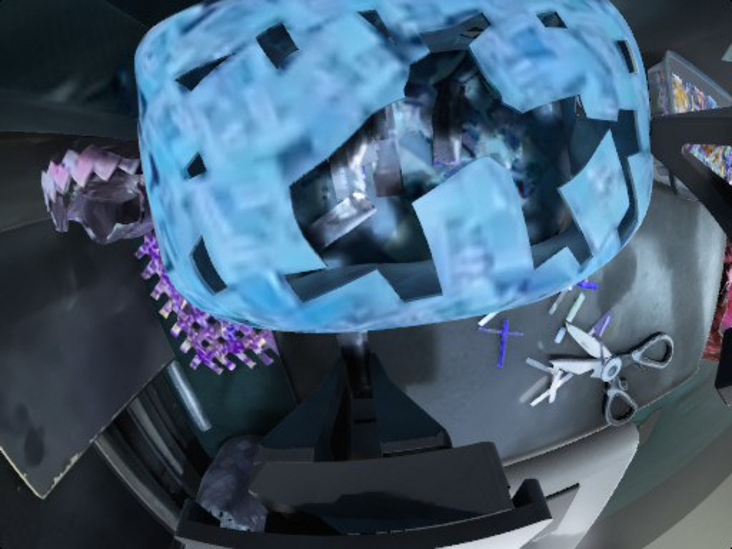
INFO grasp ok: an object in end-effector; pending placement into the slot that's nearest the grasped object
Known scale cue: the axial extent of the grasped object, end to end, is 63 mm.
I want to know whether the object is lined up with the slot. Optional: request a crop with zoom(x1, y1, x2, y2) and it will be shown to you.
zoom(290, 300, 440, 450)
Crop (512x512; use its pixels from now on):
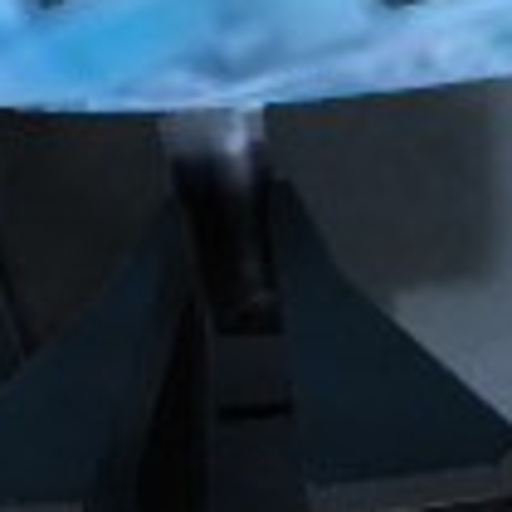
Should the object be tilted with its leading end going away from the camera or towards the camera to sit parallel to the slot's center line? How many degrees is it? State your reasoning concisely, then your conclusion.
If it were straight, the object would be seen about 51° from end-on
It's seen about 32° from end-on
Its back end leans 51 - 32 = 19° towards the camera, so its leading end points away from the camera
Answer: towards, 19°
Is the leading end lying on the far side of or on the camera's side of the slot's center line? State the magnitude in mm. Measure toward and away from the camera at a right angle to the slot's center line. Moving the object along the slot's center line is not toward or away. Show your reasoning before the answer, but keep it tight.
Leading end at [257, 334], slot at [269, 410]
Gap along the axis ≈ 8.7 mm
Pushed straight in, it lands at [263, 371]
Its miss has a component of 39.1 px away from the camera
Scale that way ≈ 3.8 px/mm
Offset = 39.1 / 3.8 = 10.3 mm
Answer: far side, 10.3 mm
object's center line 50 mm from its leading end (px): [220, 143]
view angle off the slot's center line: 47°
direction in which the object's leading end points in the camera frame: [0.10, 0.80, 0.59]
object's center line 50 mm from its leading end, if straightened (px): [217, 73]
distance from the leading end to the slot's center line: 10.3 mm
